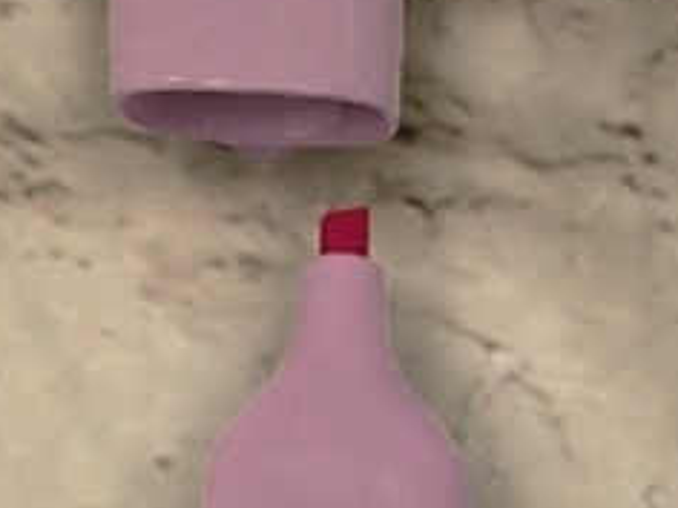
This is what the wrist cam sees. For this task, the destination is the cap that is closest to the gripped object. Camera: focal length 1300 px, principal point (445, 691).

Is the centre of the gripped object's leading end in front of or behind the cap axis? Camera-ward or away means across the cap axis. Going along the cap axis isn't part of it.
In front

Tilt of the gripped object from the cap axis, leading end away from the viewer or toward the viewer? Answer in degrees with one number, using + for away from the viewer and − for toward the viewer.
12.1

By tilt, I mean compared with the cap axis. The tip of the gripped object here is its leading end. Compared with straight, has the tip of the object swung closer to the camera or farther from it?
farther

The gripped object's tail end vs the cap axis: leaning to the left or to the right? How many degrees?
Left, 1.0°

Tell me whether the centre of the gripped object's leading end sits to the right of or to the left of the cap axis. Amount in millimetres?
Right, 7.4 mm

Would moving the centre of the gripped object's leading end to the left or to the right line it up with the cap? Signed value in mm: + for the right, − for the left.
-7.4
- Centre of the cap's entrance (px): (258, 118)
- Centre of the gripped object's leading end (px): (345, 205)
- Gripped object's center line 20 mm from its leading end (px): (339, 437)
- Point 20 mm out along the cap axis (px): (256, 360)
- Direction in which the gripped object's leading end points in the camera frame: [0.02, -1.00, 0.10]
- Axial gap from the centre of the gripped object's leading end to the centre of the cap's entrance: 7.2 mm
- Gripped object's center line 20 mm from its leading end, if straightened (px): (341, 446)
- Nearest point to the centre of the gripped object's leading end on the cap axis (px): (257, 207)
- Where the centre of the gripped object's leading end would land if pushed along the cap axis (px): (347, 115)
